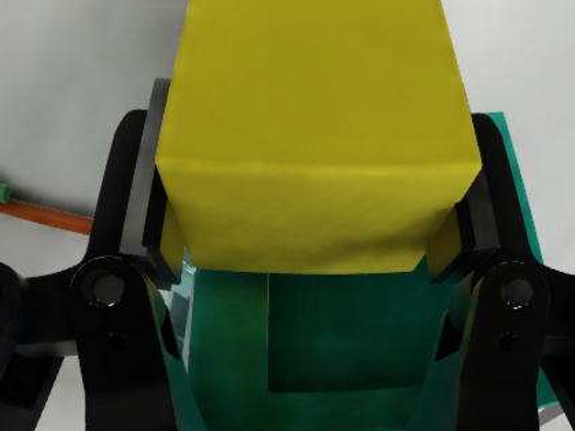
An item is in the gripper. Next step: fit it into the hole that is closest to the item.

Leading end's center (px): (304, 179)
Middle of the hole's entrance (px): (378, 282)
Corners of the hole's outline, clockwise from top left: (269, 187), (464, 181), (498, 373), (266, 392)
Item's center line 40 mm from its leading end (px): (315, 78)
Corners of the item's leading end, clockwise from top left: (214, 94), (393, 99), (414, 272), (192, 269)
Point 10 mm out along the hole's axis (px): (387, 269)
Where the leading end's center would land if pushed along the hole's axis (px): (303, 184)
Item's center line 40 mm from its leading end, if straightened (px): (316, 81)
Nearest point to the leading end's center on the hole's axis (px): (381, 278)
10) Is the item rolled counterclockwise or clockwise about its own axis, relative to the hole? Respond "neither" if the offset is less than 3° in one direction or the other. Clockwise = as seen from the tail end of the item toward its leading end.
neither
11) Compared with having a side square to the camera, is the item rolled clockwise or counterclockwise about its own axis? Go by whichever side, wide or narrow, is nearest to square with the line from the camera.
Counterclockwise
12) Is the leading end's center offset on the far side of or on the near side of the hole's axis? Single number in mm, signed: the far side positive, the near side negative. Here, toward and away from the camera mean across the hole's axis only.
19.8
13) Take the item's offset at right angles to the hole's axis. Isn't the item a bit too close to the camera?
No
